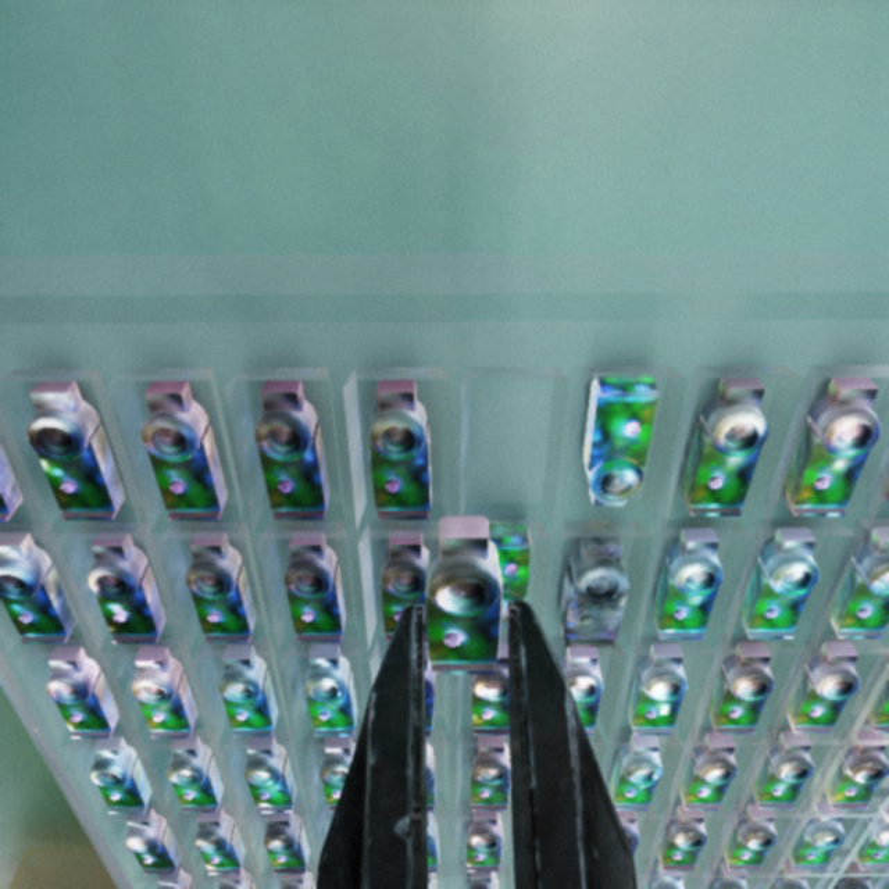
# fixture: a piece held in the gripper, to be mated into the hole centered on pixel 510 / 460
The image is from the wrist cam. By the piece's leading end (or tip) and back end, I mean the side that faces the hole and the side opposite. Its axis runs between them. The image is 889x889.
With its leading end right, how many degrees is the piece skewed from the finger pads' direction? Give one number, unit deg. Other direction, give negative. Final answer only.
0

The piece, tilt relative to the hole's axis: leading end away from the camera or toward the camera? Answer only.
Toward

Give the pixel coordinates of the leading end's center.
[463, 580]

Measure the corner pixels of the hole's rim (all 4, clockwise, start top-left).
[461, 379], [569, 379], [552, 530], [459, 530]

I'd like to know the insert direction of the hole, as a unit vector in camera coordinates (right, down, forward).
[-0.01, -0.59, 0.81]

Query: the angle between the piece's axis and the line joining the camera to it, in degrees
49°

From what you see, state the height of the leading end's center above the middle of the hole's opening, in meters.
0.0352 m

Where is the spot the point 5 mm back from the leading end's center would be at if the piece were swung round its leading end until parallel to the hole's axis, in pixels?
[463, 602]

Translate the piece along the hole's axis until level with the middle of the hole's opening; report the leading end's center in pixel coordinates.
[458, 461]
